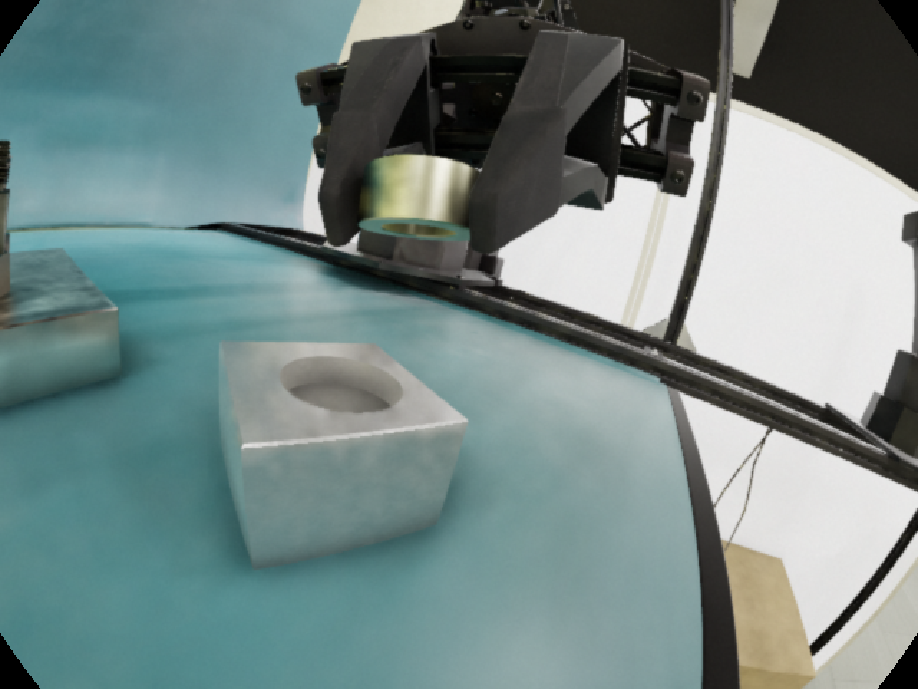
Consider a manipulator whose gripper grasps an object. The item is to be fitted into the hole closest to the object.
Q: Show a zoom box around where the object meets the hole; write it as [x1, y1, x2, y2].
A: [240, 150, 590, 500]
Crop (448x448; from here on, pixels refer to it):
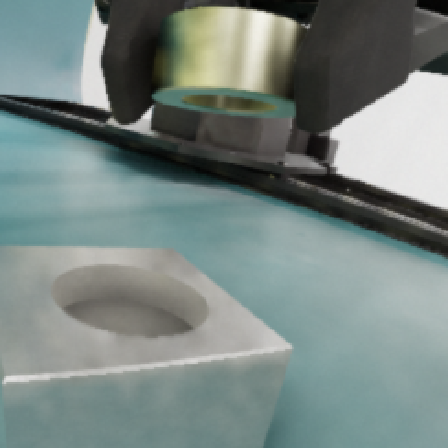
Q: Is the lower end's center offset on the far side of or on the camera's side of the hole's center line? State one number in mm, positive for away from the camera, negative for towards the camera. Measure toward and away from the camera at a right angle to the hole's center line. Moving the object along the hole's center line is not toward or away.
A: 2
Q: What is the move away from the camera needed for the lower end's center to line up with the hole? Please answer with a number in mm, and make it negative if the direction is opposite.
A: -2
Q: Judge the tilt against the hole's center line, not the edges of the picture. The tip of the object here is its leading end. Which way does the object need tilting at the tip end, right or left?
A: Left
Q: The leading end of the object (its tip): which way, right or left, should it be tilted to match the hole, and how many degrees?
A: Left, 7°
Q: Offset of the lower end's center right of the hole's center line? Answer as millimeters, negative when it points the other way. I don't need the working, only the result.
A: 10
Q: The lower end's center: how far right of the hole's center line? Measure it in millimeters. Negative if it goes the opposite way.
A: 10
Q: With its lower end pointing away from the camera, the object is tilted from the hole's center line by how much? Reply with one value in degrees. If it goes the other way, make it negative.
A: -9
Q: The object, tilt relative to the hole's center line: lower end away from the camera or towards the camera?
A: Towards
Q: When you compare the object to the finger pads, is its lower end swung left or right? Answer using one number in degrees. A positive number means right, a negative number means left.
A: 1
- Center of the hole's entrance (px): (130, 296)
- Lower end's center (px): (229, 104)
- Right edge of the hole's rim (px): (209, 309)
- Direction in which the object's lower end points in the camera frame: [-0.10, 0.98, 0.14]
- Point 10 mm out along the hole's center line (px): (139, 240)
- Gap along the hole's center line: 34 mm
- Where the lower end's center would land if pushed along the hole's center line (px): (186, 301)
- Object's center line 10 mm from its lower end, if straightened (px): (244, 43)
